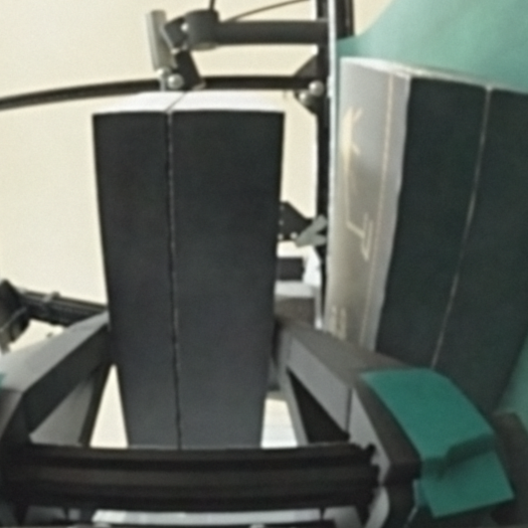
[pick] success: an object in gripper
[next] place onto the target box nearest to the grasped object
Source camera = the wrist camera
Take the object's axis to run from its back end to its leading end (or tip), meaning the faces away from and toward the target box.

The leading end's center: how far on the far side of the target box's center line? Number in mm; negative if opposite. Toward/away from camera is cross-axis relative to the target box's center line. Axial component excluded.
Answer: 19.6

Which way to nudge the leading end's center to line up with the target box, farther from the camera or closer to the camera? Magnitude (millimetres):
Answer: Closer, 19.6 mm

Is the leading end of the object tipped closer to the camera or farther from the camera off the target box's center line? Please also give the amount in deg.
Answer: Farther, 6°

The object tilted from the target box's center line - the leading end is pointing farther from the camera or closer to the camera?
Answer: Farther

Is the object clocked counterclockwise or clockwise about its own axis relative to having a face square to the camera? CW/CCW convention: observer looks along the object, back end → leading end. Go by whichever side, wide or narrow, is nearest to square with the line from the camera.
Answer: Clockwise

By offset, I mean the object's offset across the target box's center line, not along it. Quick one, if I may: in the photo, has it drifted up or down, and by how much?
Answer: Down, 6.6 mm

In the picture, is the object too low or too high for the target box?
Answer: It's too low in the picture.

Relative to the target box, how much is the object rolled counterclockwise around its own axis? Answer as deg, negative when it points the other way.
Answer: 4

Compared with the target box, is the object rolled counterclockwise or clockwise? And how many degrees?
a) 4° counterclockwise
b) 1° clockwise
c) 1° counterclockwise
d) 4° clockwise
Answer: a
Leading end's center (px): (261, 281)
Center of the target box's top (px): (348, 265)
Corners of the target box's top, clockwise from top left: (341, 56), (404, 73), (338, 488), (320, 347)
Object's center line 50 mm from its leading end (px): (136, 280)
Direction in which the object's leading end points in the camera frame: [1.00, 0.01, 0.01]
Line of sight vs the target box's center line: 79°
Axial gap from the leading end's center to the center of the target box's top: 31.7 mm
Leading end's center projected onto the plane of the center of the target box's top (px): (339, 282)
